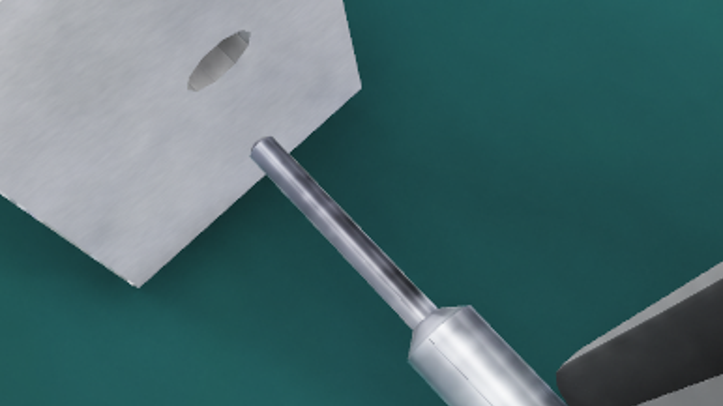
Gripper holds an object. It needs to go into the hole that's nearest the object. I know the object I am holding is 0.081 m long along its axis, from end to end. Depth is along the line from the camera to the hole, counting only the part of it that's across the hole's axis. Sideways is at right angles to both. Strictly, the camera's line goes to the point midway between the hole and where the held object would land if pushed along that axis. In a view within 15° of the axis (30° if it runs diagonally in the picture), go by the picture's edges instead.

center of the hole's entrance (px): (219, 61)
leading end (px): (257, 142)
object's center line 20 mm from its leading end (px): (447, 343)
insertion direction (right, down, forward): [-0.63, -0.70, 0.35]
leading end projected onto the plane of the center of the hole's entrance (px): (201, 83)
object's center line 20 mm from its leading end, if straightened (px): (447, 343)
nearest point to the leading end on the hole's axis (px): (276, 120)
